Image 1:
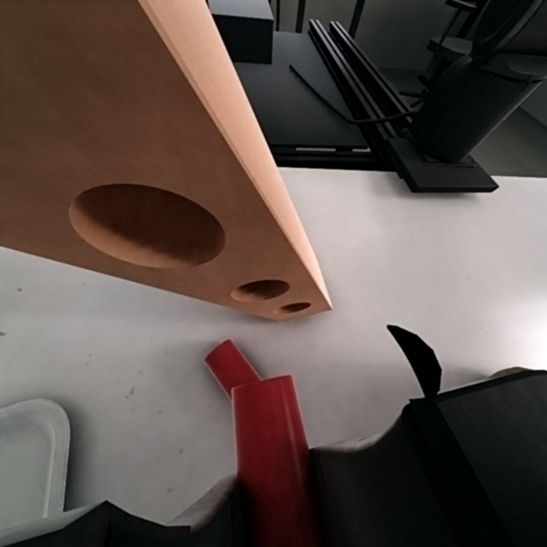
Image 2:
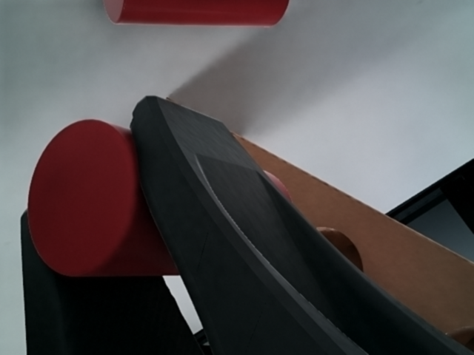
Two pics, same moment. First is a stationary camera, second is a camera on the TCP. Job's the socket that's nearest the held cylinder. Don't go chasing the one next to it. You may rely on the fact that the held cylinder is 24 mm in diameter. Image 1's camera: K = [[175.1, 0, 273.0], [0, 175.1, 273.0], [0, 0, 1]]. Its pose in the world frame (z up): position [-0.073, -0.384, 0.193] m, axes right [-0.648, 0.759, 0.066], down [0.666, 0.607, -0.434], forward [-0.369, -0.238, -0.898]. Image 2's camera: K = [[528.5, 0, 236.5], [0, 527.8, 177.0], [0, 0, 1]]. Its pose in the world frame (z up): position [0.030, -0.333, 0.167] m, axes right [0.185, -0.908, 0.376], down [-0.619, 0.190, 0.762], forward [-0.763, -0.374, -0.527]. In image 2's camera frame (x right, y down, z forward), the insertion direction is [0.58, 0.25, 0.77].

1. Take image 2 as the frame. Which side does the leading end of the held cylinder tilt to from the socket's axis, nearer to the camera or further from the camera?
further

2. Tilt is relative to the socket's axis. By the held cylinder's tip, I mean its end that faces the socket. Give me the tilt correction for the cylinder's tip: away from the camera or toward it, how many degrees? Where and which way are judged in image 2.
Toward the camera, 4°

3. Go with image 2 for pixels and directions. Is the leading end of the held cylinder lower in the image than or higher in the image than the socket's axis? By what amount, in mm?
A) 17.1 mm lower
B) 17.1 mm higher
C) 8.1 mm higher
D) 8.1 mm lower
C

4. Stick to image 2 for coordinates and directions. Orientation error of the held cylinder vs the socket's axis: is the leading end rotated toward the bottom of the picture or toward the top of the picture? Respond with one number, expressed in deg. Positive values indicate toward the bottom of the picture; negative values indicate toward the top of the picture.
-5

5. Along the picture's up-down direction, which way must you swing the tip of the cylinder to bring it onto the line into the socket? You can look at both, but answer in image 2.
Downward
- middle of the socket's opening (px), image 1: x=261, y=292
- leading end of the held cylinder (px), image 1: x=262, y=380
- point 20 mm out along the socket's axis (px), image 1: x=268, y=339
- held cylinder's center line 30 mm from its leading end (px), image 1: x=279, y=493
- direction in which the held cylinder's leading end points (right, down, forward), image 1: [-0.20, -0.83, 0.52]
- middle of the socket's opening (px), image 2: x=318, y=274
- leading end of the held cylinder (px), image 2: x=248, y=221
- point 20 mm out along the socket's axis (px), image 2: x=279, y=265
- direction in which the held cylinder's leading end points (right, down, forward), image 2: [0.55, 0.15, 0.82]
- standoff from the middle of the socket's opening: 34.1 mm
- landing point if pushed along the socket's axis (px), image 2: x=318, y=243
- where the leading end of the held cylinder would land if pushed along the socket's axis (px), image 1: x=252, y=298

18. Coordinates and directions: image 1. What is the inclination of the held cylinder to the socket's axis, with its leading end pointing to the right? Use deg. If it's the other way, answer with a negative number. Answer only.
-1

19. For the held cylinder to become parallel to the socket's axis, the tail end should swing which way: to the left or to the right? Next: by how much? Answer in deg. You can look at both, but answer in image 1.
left, 1°
